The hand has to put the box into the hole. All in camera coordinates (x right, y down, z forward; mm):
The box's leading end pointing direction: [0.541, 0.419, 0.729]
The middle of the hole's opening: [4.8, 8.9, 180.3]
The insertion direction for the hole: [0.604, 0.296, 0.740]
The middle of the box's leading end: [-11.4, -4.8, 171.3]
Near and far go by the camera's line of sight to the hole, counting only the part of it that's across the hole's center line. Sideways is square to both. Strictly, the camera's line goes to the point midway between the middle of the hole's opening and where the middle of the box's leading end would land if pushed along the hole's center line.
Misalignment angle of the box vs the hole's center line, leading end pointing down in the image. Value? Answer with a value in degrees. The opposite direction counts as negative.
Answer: 8

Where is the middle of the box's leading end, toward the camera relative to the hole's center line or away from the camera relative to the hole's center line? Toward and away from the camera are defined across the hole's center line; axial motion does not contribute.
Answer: away

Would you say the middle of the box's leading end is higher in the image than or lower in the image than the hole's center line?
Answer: higher
